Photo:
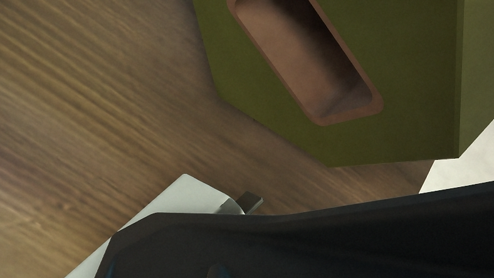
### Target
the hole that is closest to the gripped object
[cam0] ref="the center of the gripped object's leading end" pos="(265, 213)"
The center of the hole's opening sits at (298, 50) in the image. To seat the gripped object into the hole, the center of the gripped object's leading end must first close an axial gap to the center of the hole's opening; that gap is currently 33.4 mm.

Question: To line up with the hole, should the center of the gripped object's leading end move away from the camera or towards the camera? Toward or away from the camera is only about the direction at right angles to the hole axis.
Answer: towards
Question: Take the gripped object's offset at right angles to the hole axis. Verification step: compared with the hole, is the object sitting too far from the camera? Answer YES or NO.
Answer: YES
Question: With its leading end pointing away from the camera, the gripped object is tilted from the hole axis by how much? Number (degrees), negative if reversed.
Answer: -1
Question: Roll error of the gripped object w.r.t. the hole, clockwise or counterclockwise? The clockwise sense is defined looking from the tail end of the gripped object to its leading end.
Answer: clockwise
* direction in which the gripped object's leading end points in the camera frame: [0.74, -0.65, 0.20]
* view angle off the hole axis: 54 degrees
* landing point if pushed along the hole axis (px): (351, 129)
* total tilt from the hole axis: 1 degree
